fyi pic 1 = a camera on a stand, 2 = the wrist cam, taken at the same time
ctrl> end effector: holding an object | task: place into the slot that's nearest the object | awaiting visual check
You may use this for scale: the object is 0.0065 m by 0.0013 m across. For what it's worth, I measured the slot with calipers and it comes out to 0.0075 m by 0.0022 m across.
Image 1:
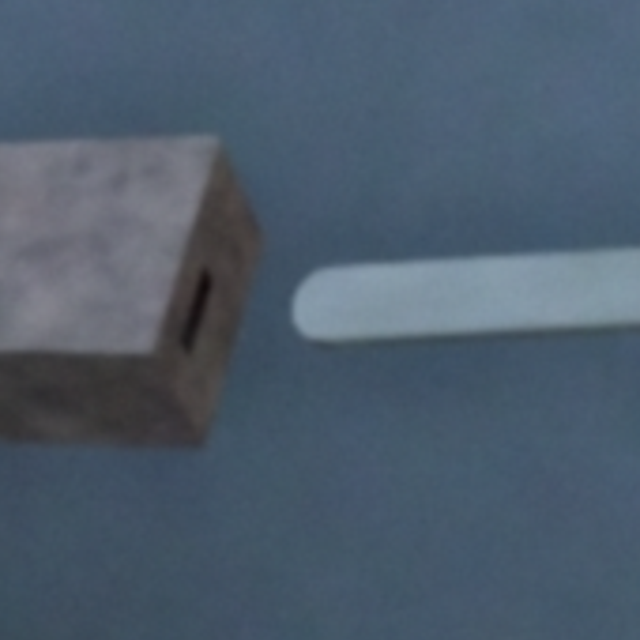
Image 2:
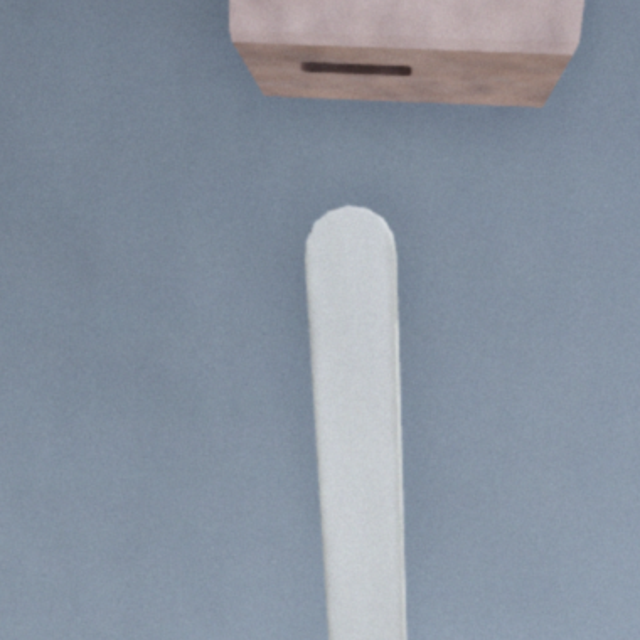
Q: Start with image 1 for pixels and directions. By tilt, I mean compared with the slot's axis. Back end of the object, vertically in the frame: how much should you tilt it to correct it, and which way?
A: 4°, down
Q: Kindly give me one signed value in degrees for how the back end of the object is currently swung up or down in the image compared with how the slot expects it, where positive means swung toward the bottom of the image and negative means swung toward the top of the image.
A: -4°
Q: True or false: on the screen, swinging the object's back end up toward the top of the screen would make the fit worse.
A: True
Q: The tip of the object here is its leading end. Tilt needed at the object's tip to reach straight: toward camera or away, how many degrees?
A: Away, 4°
